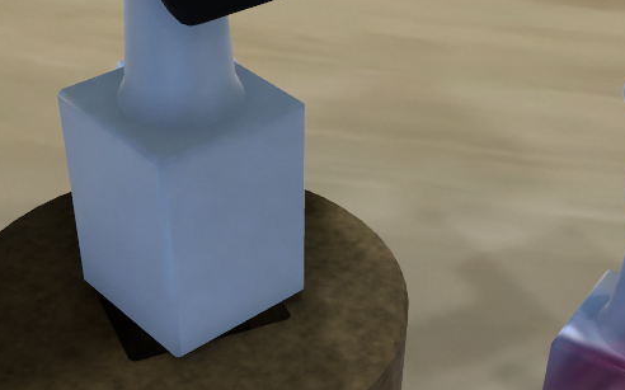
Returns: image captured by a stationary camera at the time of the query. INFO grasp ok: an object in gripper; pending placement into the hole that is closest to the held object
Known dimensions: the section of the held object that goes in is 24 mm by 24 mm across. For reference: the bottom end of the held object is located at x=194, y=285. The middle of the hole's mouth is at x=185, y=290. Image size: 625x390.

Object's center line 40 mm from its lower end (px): x=178, y=48
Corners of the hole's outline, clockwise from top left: x=81, y=263, x=231, y=227, x=292, y=317, x=130, y=362
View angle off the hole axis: 51 degrees
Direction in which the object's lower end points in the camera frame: [-0.06, 0.78, 0.63]
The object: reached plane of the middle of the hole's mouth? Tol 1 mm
Yes
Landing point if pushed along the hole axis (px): x=194, y=288
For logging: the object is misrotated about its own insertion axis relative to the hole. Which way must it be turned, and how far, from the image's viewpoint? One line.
clockwise 17 degrees
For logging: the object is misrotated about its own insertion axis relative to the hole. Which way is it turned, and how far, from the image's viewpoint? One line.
counterclockwise 17 degrees
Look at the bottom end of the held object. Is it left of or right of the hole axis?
Right
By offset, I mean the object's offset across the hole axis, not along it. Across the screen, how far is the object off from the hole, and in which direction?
1.5 mm to the right
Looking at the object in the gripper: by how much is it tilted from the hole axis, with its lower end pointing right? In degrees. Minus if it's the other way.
+1
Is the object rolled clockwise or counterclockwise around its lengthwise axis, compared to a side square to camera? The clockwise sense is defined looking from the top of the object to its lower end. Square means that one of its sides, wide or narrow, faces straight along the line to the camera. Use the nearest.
Counterclockwise
